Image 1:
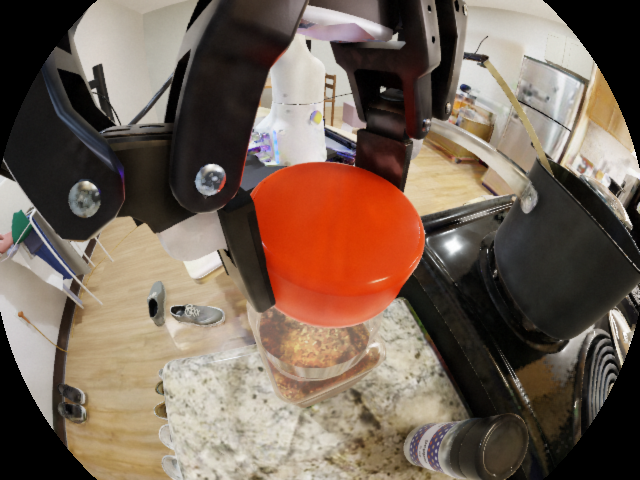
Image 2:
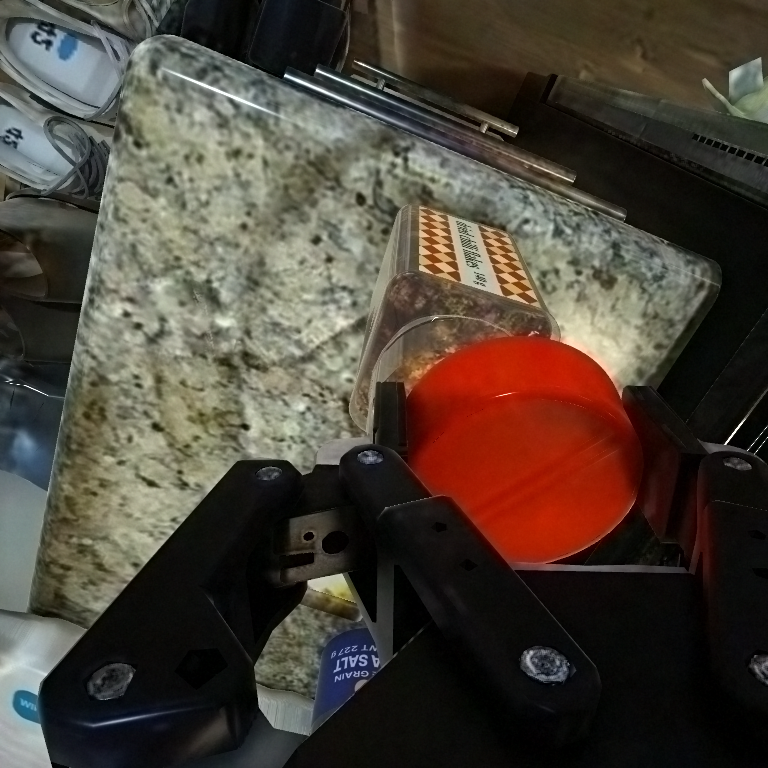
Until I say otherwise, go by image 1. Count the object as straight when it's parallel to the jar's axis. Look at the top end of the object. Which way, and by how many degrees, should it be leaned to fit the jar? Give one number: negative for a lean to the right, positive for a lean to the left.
+5°
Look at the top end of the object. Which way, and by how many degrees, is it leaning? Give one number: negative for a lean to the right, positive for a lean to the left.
-5°
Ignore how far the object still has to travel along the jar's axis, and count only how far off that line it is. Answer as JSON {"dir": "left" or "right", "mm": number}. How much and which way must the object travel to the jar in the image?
{"dir": "left", "mm": 4}
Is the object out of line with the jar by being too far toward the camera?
No
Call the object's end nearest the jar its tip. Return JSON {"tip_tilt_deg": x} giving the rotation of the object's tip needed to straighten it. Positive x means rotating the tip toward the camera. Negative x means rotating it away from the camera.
{"tip_tilt_deg": 3}
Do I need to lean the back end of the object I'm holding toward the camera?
No.
